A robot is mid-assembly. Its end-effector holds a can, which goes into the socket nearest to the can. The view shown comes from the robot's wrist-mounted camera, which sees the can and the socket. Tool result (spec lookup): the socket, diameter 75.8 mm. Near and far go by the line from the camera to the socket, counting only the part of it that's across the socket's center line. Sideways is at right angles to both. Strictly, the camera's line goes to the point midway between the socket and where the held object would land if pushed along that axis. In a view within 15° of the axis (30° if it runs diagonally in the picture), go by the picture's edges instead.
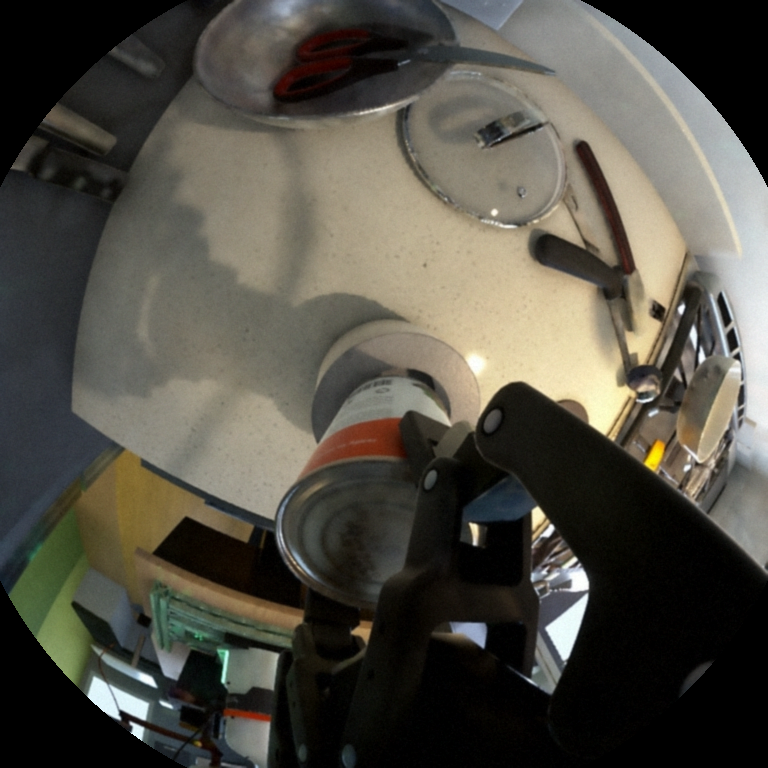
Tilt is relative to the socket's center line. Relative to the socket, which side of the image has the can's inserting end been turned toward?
Right
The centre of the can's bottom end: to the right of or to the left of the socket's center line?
Left
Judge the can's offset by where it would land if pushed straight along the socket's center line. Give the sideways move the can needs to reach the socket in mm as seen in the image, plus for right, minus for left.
+7 mm
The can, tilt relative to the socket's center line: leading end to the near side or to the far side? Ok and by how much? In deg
10° to the far side
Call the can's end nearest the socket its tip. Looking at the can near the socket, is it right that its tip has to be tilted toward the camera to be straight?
Yes
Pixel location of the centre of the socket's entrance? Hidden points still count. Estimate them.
(400, 419)
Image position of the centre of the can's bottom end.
(393, 429)
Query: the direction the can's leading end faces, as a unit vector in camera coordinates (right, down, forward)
[0.06, -0.24, 0.97]
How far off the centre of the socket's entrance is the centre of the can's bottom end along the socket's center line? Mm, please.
12 mm
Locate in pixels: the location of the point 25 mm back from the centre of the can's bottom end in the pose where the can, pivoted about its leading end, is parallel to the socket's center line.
(400, 449)
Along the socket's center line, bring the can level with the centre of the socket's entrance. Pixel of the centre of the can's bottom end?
(390, 421)
